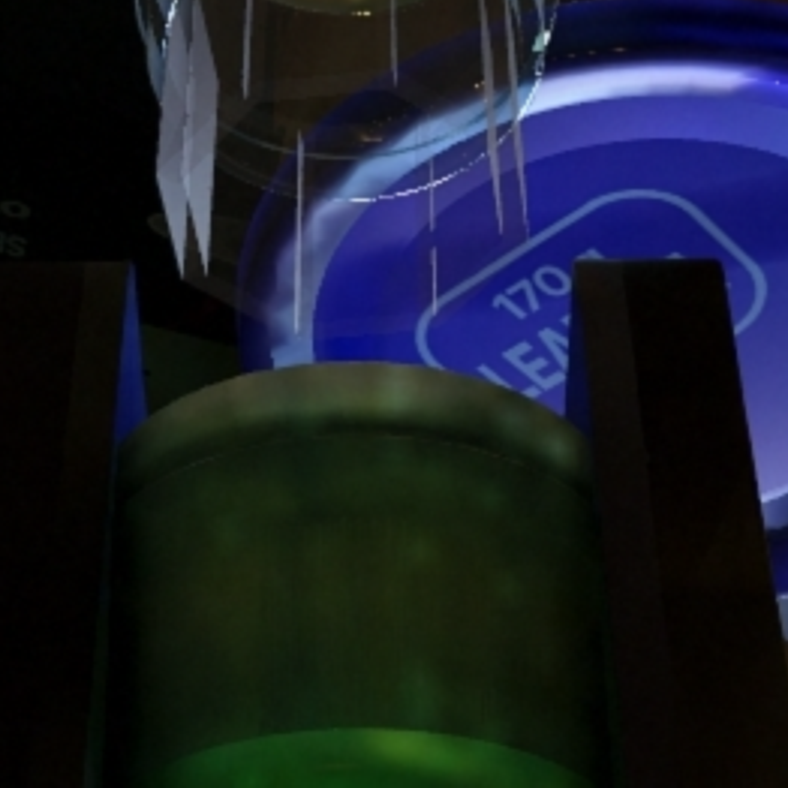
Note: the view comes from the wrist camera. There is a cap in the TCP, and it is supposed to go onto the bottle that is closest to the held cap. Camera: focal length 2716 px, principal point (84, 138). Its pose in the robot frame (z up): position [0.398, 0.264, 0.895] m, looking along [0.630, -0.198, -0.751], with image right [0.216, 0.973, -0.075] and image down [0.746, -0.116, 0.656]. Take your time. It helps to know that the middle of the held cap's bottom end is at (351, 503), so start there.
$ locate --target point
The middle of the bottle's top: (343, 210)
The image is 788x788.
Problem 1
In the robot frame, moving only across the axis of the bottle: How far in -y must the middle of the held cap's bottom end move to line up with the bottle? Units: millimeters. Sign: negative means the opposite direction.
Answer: 0

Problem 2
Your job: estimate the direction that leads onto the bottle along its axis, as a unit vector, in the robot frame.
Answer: [0.00, 0.00, -1.00]

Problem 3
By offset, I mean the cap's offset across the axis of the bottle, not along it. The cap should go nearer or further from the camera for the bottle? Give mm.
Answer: Nearer, 2 mm.

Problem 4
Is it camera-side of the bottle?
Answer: No.

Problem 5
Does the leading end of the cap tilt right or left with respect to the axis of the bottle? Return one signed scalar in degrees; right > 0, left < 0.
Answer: -1

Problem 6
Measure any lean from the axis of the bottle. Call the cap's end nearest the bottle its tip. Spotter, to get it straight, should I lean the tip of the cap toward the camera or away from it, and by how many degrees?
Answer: Away from the camera, 10°

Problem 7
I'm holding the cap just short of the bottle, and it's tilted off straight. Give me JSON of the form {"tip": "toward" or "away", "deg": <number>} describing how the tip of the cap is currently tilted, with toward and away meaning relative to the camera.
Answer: {"tip": "toward", "deg": 10}

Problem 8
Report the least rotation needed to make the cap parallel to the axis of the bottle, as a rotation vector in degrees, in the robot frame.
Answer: [0, -10, 0]

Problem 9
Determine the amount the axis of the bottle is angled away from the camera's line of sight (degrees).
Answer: 43°

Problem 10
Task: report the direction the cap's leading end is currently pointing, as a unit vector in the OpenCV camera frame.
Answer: [0.04, -0.77, 0.63]

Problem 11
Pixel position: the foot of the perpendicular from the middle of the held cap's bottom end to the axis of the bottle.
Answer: (342, 478)

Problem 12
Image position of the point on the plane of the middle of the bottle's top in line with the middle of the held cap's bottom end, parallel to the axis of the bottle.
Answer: (352, 235)
